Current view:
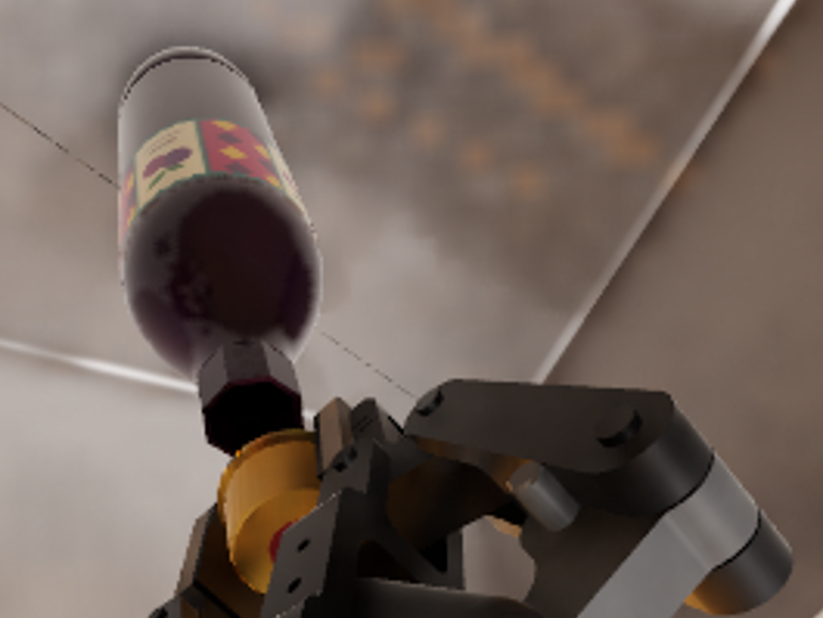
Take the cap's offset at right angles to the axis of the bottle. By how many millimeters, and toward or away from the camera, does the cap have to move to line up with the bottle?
2.6 mm toward the camera.
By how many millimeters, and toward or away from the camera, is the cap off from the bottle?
2.6 mm away from the camera.
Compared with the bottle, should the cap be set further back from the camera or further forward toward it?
Further forward
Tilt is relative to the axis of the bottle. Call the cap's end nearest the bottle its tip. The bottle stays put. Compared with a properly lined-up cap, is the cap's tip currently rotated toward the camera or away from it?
The tip is rotated 9.0° away from the camera.
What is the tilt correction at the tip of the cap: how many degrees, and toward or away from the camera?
9.0° toward the camera
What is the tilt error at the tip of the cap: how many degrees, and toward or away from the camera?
9.0° away from the camera
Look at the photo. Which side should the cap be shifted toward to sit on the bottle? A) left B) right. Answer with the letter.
A
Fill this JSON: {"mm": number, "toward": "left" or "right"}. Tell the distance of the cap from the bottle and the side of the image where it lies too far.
{"mm": 4.6, "toward": "right"}
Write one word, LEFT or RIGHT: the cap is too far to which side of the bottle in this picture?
RIGHT
